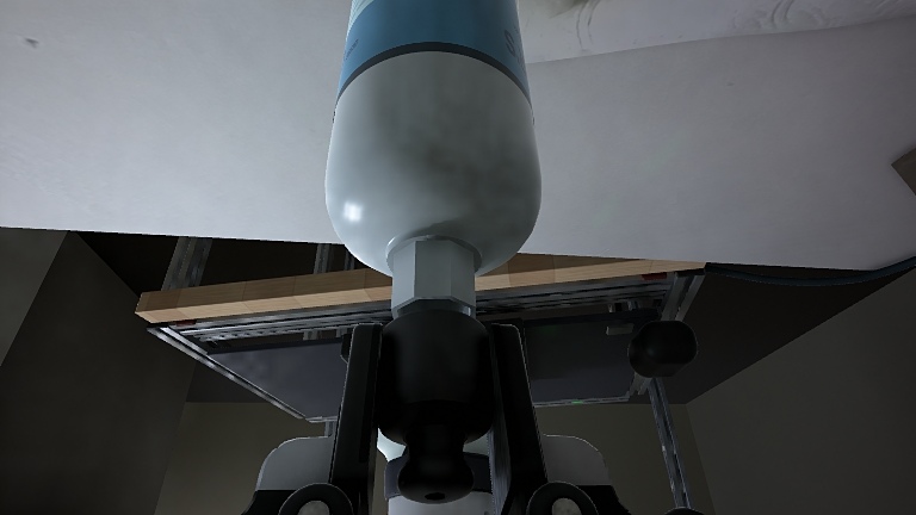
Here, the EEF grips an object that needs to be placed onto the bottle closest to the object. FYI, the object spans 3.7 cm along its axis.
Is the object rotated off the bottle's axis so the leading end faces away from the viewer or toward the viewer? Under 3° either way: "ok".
away

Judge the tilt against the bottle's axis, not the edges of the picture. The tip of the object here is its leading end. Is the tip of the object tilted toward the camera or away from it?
away

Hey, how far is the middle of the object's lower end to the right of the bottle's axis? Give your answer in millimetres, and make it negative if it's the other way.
0.1

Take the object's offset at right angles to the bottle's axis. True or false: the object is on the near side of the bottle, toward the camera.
False

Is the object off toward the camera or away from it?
away
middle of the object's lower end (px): (434, 340)
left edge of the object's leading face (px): (378, 340)
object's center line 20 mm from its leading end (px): (435, 416)
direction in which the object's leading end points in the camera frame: [-0.04, -0.73, 0.68]
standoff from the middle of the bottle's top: 6.1 mm
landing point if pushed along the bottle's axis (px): (434, 317)
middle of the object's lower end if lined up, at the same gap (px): (434, 338)
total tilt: 11°
